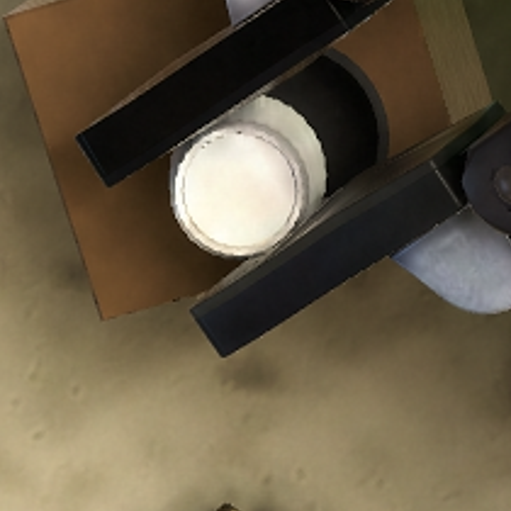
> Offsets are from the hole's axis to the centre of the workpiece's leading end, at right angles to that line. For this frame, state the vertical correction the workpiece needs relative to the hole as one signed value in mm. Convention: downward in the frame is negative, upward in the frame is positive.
+3.1 mm
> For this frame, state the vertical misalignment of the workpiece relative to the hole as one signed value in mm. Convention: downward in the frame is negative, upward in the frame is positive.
-3.1 mm
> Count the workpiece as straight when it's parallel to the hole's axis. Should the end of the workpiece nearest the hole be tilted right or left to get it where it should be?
right
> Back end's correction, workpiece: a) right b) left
b
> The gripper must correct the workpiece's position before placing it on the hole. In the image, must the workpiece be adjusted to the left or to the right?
To the right
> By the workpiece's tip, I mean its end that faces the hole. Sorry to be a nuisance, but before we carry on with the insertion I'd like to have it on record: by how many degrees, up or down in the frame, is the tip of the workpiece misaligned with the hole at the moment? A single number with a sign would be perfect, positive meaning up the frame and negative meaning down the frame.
-7°
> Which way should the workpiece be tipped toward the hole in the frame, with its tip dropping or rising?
rising
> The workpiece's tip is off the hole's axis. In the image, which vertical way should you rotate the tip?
Up
